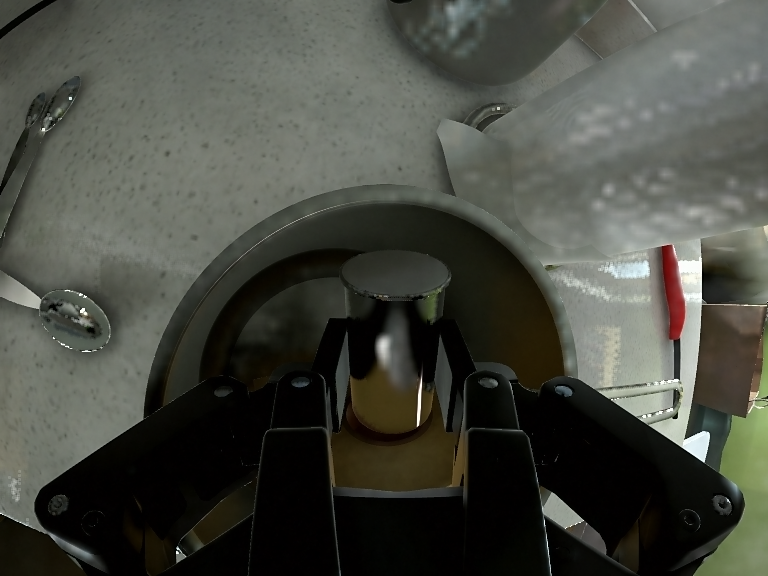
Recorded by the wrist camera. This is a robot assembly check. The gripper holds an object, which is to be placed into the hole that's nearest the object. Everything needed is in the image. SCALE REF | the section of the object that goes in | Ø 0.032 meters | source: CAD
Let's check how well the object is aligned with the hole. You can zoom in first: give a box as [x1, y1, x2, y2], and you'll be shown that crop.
[220, 210, 530, 520]
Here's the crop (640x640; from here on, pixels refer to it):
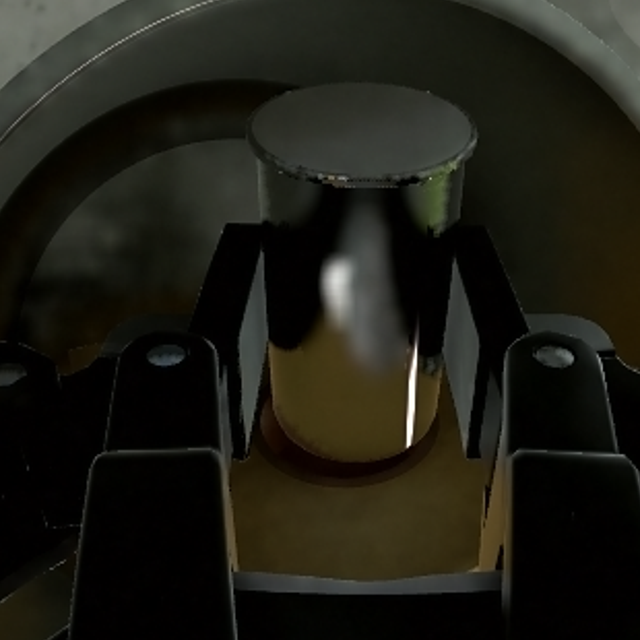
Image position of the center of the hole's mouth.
(344, 417)
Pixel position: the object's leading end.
(354, 403)
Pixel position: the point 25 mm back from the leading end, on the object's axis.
(357, 305)
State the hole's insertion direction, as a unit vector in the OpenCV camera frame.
[0.00, 0.92, 0.39]
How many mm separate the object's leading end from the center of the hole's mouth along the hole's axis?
3.5 mm
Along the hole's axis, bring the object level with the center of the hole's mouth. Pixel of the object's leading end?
(354, 415)
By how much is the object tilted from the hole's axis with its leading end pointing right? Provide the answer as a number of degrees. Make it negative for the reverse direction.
0
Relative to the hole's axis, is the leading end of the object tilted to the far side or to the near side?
Far side
